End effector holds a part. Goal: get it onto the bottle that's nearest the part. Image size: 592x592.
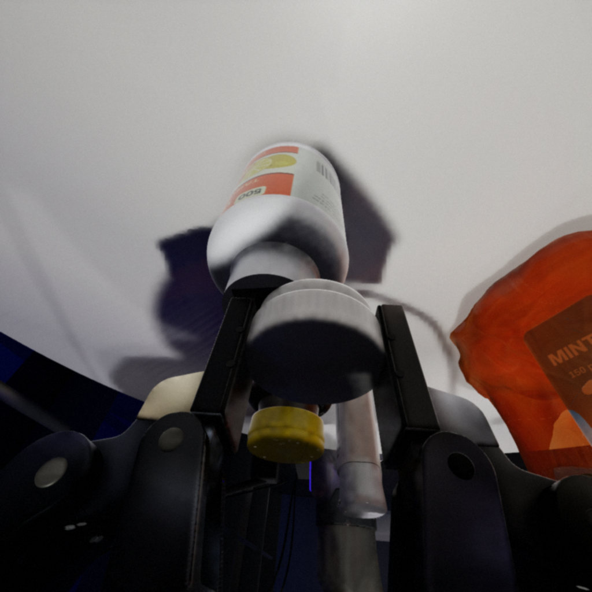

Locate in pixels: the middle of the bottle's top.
(269, 311)
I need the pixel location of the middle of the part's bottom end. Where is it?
(315, 324)
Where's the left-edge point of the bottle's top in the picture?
(221, 306)
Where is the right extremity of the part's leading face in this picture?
(371, 330)
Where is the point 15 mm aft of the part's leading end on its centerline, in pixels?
(313, 362)
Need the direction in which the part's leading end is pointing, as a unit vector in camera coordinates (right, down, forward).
[0.08, -0.65, 0.76]
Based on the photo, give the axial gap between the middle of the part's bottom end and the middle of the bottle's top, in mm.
5 mm
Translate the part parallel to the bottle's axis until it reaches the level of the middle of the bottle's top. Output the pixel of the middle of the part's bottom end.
(315, 313)
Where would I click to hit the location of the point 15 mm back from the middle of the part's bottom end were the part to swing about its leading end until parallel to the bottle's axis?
(314, 364)
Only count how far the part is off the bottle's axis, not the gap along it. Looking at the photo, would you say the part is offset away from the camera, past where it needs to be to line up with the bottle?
No
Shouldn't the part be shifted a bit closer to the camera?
No
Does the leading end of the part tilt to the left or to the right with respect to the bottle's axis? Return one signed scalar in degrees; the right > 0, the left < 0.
1
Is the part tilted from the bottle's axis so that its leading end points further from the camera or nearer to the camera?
Further
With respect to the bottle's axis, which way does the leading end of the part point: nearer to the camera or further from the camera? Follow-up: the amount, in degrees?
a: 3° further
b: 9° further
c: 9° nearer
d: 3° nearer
a
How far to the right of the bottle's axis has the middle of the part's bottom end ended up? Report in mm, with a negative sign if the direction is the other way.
15
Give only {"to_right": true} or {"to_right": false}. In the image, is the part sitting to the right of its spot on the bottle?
{"to_right": true}
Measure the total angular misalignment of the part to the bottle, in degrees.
3°
